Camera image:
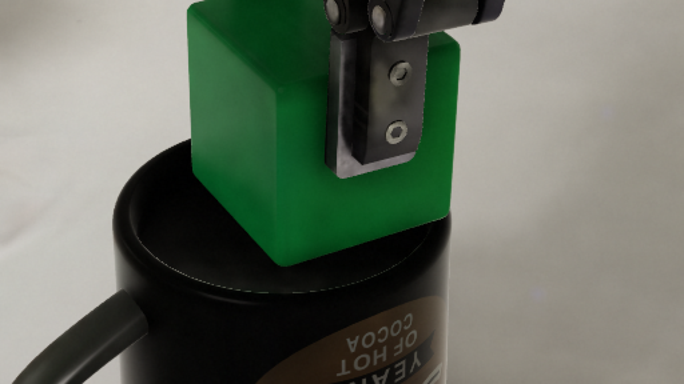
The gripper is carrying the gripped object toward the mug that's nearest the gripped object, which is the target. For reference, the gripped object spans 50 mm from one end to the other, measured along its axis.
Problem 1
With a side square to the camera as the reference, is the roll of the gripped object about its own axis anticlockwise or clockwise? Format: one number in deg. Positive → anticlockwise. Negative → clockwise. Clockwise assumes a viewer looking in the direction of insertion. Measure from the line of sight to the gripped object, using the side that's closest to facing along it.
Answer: 30
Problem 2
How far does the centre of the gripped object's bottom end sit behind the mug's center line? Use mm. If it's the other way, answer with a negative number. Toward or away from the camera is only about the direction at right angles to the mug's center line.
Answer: 0.7
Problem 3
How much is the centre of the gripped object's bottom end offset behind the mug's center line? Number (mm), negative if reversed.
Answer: 0.7
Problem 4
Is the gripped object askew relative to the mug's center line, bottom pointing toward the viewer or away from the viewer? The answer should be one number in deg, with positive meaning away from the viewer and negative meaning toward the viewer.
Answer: 0
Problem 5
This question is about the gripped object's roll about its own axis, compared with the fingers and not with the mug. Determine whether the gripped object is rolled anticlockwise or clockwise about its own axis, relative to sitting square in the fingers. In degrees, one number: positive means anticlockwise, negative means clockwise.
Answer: 0
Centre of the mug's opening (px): [282, 203]
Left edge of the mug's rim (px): [130, 203]
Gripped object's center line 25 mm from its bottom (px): [320, 111]
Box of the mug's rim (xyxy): [130, 127, 434, 292]
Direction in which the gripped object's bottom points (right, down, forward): [-0.02, 0.84, 0.54]
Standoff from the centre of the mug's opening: 1.7 mm
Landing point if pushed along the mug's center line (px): [318, 201]
